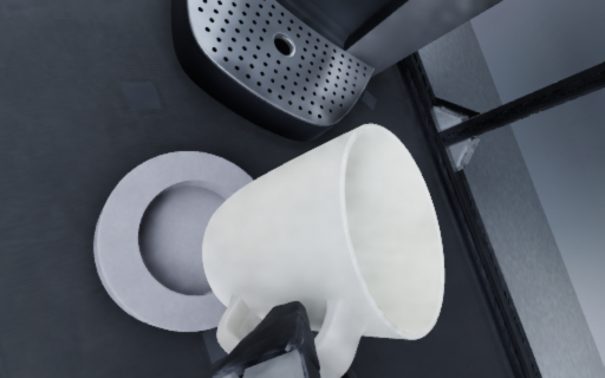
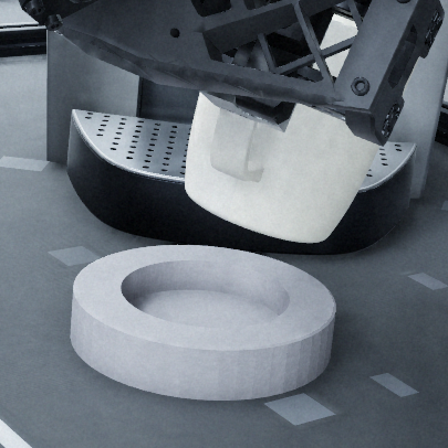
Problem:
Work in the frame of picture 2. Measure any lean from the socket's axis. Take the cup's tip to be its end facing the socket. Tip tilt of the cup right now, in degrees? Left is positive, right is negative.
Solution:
+14°

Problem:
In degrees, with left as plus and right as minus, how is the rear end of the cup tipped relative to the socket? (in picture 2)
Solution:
-14°

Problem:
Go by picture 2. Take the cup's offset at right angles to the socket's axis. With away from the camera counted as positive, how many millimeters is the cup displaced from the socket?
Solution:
-10.1 mm

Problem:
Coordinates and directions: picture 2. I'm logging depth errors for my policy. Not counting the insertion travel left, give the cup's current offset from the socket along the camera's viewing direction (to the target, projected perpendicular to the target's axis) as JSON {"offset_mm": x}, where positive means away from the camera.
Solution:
{"offset_mm": -10.1}

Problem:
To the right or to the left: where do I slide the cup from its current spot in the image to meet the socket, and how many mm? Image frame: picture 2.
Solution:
To the left, 17.0 mm

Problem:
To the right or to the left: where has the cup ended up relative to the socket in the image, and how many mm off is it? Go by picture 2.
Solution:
To the right, 17.0 mm

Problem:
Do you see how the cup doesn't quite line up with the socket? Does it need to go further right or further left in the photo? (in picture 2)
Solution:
It needs to go further left.

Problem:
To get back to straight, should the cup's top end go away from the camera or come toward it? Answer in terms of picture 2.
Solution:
Toward

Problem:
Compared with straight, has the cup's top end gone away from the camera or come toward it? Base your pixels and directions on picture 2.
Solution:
Away
